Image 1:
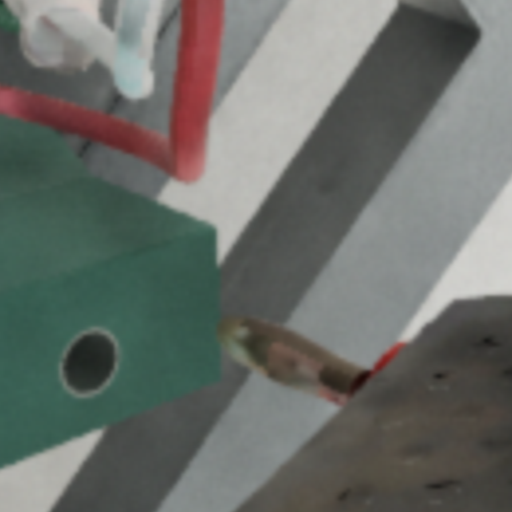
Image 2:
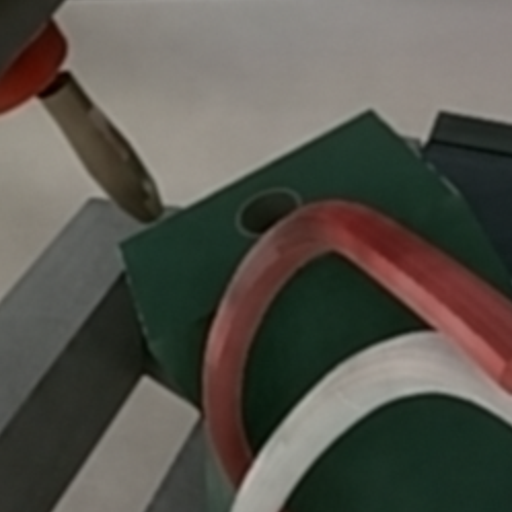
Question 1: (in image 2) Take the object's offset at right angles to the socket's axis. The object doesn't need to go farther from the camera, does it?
Yes, it does.

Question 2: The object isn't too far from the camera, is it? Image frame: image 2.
No, it isn't.

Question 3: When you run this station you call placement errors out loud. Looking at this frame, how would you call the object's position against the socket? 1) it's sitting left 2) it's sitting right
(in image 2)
1

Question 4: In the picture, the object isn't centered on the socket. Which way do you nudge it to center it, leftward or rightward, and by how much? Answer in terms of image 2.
Rightward, 8 mm

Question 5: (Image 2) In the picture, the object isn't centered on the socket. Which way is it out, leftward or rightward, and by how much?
Leftward, 8 mm
